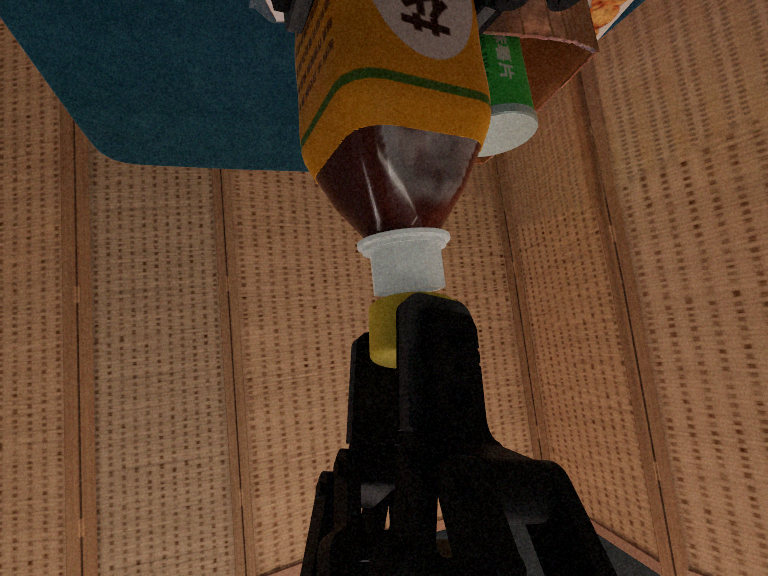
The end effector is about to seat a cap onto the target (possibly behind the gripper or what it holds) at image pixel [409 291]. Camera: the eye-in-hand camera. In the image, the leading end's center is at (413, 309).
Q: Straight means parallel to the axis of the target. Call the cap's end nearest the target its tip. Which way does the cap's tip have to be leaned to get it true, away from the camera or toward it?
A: Toward

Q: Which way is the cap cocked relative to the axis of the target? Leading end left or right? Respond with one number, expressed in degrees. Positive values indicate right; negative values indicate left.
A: 2.9

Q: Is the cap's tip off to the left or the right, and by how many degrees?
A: The right, 2.9°

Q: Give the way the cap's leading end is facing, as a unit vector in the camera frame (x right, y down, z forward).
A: [-0.03, -0.91, 0.42]

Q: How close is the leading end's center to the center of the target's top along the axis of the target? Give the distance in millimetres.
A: 6.3 mm

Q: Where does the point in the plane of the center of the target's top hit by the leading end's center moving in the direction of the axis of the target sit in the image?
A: (411, 291)

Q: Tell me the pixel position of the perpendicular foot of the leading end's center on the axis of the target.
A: (411, 309)
